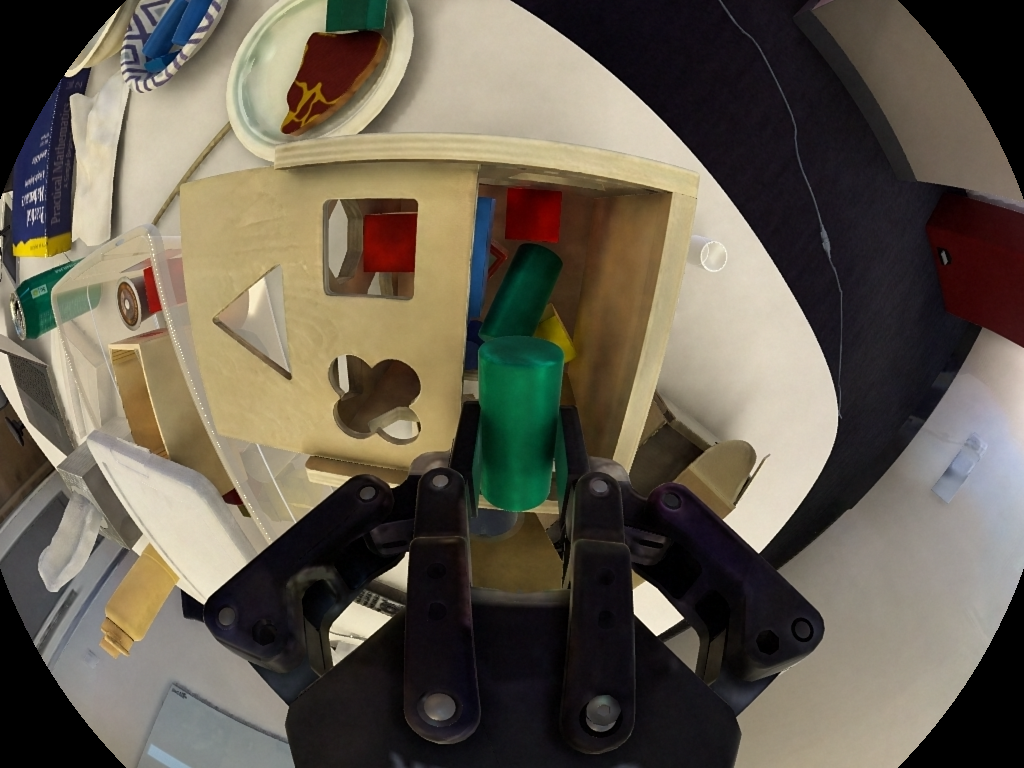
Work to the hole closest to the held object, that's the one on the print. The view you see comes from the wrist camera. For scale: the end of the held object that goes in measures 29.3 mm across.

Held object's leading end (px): (515, 487)
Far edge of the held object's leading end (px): (516, 465)
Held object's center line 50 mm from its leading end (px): (519, 376)
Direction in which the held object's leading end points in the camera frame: [-0.03, 0.90, 0.44]
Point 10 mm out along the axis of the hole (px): (487, 498)
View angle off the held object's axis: 48.1°
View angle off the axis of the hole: 43.7°

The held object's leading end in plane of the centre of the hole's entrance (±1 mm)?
No
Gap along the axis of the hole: 33.0 mm
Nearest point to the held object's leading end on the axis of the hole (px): (491, 461)
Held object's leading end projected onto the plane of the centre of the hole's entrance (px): (507, 538)

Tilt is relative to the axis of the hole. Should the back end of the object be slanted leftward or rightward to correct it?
It should be slanted rightward.

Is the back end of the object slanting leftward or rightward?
It slants leftward.

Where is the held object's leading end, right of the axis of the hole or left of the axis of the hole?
Right

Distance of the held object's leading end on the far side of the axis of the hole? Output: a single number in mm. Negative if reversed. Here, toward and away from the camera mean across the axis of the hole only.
-15.7

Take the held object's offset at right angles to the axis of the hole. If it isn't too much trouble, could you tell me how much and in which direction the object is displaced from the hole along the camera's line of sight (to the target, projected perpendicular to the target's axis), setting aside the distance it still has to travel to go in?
15.7 mm toward the camera
